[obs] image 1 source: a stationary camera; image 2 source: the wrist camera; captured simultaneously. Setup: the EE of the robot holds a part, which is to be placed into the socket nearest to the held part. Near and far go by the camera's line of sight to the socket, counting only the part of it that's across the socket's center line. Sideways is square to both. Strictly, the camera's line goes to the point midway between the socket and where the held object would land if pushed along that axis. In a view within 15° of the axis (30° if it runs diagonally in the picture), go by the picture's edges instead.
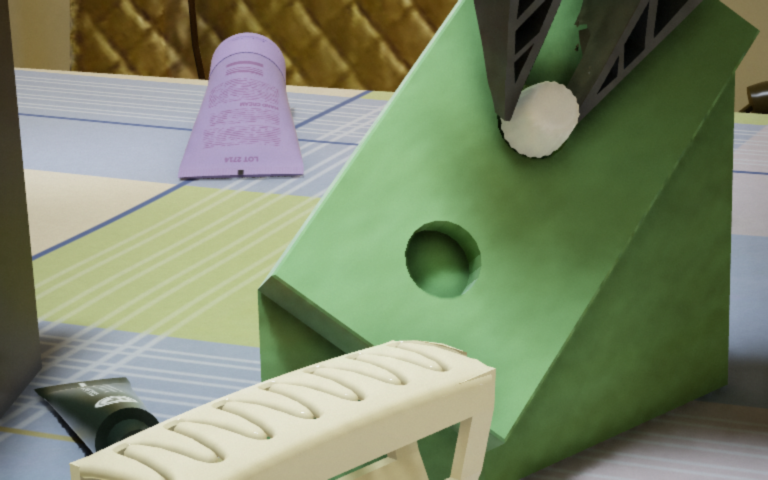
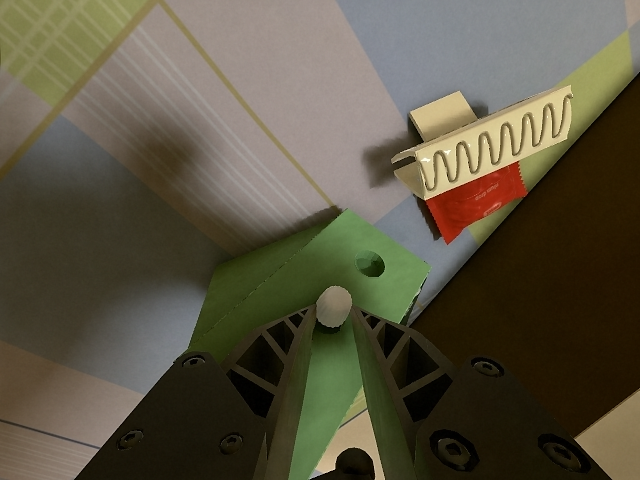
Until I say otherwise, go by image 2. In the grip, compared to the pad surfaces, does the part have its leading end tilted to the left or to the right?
left
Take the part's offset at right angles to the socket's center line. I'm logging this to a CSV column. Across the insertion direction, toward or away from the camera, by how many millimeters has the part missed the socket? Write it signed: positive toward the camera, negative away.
-1.7
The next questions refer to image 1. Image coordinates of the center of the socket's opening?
(534, 121)
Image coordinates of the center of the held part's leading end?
(533, 124)
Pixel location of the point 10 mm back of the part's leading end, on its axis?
(548, 111)
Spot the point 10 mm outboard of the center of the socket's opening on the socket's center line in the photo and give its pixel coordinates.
(549, 108)
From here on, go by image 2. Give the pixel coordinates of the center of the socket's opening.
(327, 315)
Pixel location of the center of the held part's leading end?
(330, 310)
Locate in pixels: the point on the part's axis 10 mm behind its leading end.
(336, 301)
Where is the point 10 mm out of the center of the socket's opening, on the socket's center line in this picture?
(332, 306)
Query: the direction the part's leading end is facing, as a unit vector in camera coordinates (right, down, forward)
[-0.20, 0.61, 0.77]
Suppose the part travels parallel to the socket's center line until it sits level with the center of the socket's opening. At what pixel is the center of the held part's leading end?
(329, 312)
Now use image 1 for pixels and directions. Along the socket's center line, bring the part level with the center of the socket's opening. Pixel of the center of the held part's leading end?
(529, 127)
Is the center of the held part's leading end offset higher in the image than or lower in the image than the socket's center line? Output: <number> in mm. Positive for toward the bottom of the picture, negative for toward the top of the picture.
1.4
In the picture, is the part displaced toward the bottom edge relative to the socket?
Yes
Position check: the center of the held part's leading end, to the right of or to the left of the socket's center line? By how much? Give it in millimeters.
left, 1.0 mm
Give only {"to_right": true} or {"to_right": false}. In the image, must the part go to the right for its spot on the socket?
{"to_right": true}
